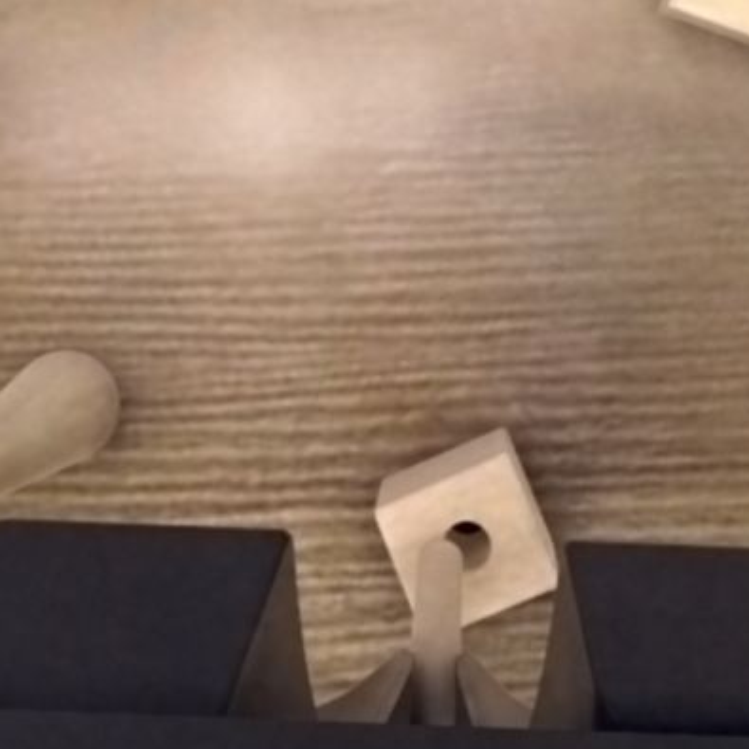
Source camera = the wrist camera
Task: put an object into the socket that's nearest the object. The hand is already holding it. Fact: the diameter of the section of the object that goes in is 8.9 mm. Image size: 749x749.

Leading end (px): [440, 556]
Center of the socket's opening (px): [466, 547]
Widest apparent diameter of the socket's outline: 50 px
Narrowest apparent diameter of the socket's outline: 48 px
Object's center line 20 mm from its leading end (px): [434, 652]
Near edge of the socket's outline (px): [467, 522]
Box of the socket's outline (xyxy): [442, 523, 490, 571]
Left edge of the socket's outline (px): [442, 546]
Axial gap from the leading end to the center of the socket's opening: 5.4 mm
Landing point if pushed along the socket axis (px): [441, 541]
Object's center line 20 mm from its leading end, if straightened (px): [436, 619]
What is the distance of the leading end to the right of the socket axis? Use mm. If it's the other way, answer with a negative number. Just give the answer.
-5.3
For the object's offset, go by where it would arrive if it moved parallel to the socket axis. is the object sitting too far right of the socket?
no
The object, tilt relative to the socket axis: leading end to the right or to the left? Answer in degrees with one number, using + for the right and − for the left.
0
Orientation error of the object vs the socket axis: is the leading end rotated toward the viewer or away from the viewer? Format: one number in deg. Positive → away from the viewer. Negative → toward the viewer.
-18
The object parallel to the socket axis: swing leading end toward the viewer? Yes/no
No
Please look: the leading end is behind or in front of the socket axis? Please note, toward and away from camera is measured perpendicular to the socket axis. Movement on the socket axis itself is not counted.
In front
